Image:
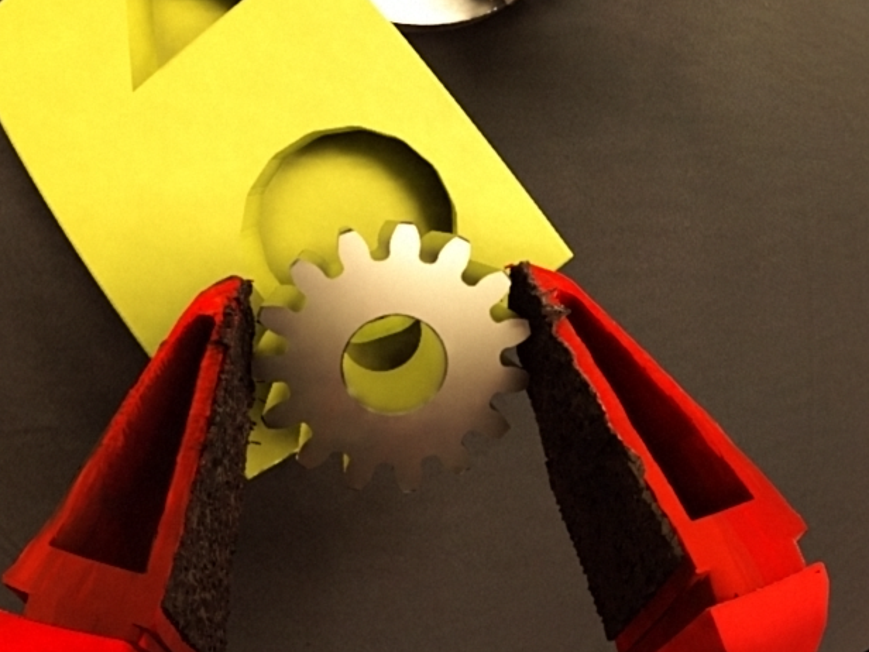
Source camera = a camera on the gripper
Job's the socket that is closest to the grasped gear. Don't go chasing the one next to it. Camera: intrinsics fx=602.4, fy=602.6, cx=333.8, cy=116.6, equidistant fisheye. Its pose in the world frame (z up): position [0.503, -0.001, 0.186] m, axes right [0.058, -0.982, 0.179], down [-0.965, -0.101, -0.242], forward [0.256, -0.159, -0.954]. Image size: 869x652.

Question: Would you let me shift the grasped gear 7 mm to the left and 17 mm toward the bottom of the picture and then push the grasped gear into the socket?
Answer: Not yet. That move goes the wrong way. Swing the grasped gear's back end 7° to the left and 5° toward the bottom of the picture, pivoting on its leading end. Shift the grasped gear 7 mm to the left and 17 mm toward the top of the picture. Then guide it straight in.
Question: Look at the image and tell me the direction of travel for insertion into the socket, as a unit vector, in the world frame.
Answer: [0.18, -0.29, -0.94]
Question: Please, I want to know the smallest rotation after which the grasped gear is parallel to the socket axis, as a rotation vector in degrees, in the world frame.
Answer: [-7, -5, 0]
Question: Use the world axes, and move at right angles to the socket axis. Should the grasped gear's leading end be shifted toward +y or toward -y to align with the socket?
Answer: +y
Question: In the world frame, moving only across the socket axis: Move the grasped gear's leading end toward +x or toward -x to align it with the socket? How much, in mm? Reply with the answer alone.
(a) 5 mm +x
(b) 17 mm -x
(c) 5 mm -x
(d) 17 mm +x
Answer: d
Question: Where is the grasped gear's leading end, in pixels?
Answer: (381, 332)
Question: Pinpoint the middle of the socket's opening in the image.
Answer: (347, 236)
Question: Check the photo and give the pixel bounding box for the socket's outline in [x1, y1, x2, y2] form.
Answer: [240, 126, 457, 342]
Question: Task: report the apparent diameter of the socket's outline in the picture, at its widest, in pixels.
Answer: 218 px
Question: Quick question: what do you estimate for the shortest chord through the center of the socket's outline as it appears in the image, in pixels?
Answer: 215 px
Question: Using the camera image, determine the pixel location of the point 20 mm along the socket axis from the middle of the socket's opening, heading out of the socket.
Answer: (334, 250)
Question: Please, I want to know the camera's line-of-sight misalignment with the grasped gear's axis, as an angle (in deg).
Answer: 12°
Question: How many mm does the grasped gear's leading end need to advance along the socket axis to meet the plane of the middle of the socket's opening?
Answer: Can't tell exactly from nearly end-on: about 4 to 17 mm. A look from the side would help.
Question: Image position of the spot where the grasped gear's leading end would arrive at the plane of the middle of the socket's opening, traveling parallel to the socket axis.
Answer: (382, 322)
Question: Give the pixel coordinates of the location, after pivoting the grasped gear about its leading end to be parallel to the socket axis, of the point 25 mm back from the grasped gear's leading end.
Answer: (372, 378)
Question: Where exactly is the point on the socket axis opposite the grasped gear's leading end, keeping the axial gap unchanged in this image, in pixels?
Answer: (343, 240)
